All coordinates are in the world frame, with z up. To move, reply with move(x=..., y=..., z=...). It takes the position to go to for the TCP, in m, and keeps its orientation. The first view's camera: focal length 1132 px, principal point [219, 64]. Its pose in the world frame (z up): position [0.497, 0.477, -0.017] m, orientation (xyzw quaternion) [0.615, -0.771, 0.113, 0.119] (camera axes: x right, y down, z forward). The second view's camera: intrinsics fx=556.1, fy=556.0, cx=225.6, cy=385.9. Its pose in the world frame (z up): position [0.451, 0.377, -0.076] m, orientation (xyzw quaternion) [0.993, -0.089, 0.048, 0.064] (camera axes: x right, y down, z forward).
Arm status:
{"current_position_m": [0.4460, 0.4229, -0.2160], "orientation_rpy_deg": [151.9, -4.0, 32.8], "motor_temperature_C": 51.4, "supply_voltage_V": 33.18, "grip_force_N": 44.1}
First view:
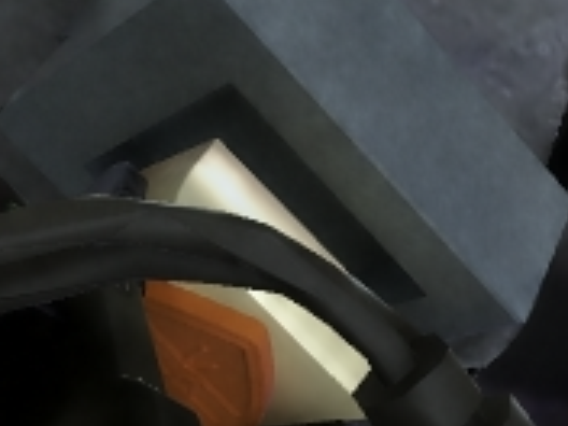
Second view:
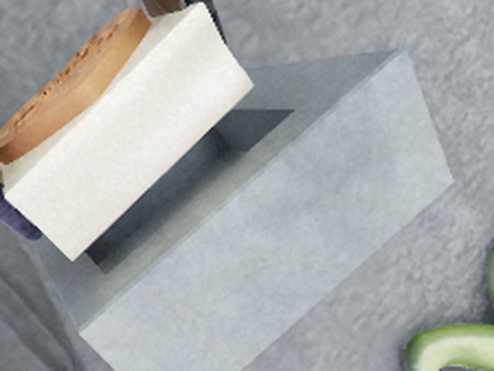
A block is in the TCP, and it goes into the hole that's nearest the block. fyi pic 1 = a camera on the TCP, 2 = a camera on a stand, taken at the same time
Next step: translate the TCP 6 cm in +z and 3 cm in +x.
move(x=0.4760, y=0.4229, z=-0.1560)
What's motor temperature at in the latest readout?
51.4 C
